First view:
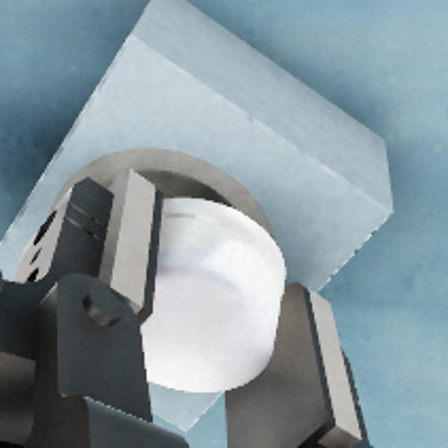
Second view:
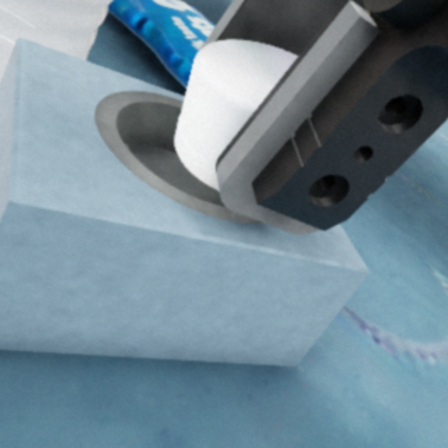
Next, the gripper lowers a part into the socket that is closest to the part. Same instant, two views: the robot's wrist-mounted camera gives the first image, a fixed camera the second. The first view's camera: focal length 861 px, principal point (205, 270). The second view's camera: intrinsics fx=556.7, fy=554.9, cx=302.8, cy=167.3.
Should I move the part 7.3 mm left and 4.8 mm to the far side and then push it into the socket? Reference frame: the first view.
No. Swing the part's tail end 12° to the near side, pivoting on its leading end. Then make that move, and push it straight in.
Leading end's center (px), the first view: (201, 258)
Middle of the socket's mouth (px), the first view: (161, 255)
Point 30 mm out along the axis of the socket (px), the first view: (129, 358)
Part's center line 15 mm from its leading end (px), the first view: (185, 321)
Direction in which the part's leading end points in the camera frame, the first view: [0.18, -0.71, 0.69]
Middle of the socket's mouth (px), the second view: (199, 151)
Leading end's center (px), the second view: (245, 156)
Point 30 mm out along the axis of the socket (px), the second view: (271, 24)
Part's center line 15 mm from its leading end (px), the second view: (270, 94)
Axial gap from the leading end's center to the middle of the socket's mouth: 4.7 mm
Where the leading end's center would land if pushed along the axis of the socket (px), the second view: (234, 174)
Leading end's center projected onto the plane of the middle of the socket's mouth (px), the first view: (205, 244)

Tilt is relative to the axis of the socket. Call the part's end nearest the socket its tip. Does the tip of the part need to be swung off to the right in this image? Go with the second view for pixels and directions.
No.

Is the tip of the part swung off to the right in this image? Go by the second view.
Yes.

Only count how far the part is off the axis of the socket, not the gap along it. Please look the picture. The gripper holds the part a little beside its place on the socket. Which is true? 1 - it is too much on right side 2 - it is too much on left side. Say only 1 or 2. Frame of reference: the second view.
1
